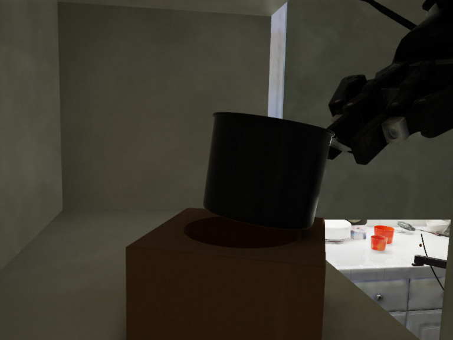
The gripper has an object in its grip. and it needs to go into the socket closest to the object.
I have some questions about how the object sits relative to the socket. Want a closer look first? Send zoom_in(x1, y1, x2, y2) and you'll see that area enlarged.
zoom_in(90, 60, 370, 340)
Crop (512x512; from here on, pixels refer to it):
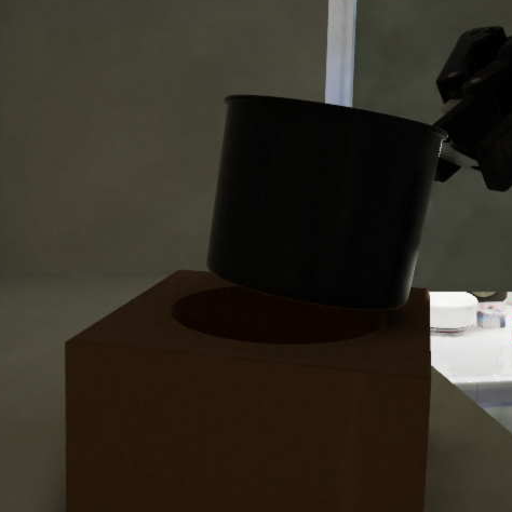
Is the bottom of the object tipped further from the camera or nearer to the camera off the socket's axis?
Nearer
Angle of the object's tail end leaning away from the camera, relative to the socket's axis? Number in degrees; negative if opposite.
5
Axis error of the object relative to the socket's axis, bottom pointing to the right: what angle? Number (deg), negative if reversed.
-8
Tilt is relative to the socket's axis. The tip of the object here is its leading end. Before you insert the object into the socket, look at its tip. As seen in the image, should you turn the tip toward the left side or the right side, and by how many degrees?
The right side, 8 degrees
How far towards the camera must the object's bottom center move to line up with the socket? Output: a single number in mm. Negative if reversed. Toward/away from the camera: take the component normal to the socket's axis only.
5.2
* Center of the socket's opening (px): (277, 310)
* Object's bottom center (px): (304, 287)
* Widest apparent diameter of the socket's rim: 216 px
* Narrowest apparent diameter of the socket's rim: 59 px
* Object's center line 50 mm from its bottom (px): (329, 146)
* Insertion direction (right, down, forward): [-0.02, 0.99, 0.12]
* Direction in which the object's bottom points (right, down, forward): [-0.17, 0.98, 0.04]
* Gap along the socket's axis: 7.1 mm
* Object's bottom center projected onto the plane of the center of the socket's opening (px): (303, 307)
